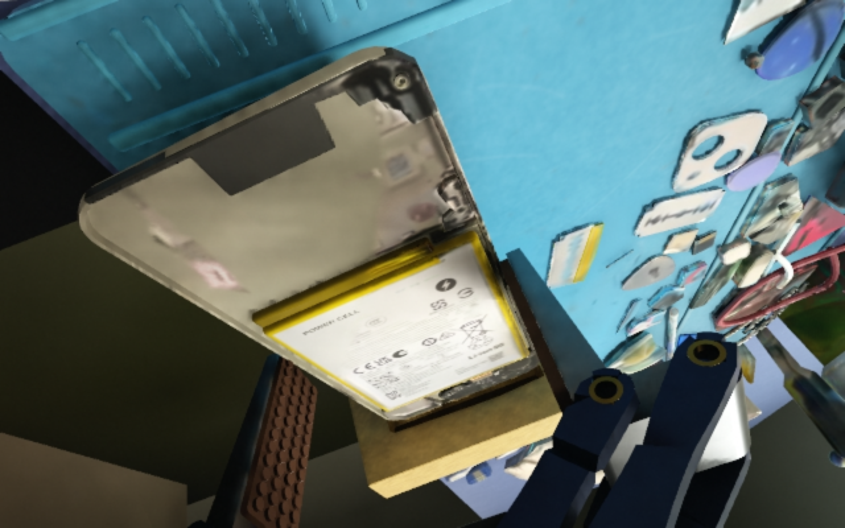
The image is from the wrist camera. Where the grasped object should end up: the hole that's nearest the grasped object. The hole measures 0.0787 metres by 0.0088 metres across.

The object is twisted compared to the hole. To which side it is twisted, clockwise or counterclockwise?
Clockwise

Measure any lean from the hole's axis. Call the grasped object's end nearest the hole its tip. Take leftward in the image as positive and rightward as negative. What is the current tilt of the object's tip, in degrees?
-10.0°

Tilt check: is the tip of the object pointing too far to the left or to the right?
right

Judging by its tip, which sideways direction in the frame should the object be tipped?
Left
